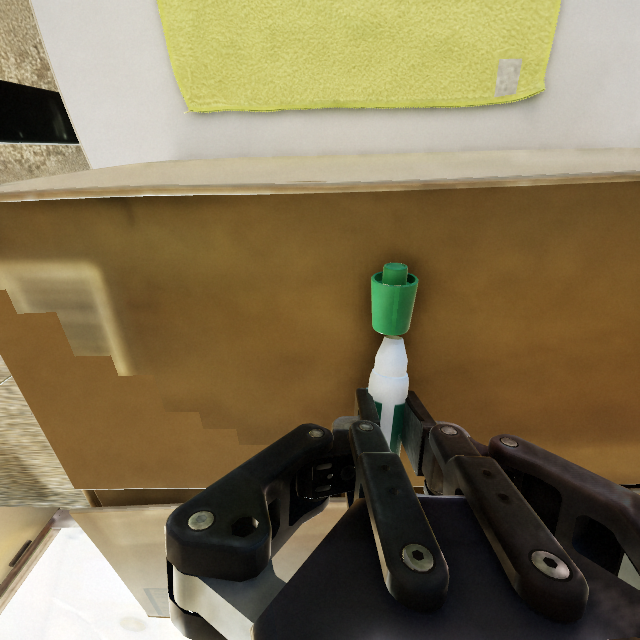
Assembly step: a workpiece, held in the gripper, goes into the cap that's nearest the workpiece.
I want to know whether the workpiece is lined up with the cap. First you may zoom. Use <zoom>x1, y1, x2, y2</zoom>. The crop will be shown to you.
<zoom>320, 260, 490, 430</zoom>
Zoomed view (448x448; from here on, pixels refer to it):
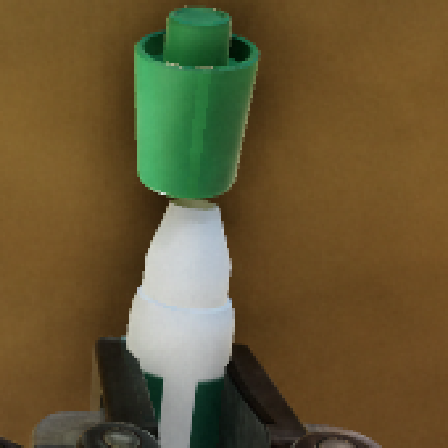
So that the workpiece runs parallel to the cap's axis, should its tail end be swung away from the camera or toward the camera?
Away
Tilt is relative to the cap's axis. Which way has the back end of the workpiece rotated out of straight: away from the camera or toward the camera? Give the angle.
Toward the camera, 17°
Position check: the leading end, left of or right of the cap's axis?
Right
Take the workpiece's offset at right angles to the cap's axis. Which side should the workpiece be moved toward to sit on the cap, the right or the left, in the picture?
left
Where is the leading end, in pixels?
(194, 204)
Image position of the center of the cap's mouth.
(185, 175)
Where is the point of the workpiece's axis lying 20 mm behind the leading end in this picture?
(181, 315)
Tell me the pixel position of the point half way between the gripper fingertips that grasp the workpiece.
(165, 389)
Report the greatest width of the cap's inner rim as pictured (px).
88
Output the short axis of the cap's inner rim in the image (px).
40
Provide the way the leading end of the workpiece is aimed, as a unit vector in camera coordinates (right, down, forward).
[0.07, -0.98, -0.18]
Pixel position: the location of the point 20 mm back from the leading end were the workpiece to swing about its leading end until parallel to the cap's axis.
(185, 299)
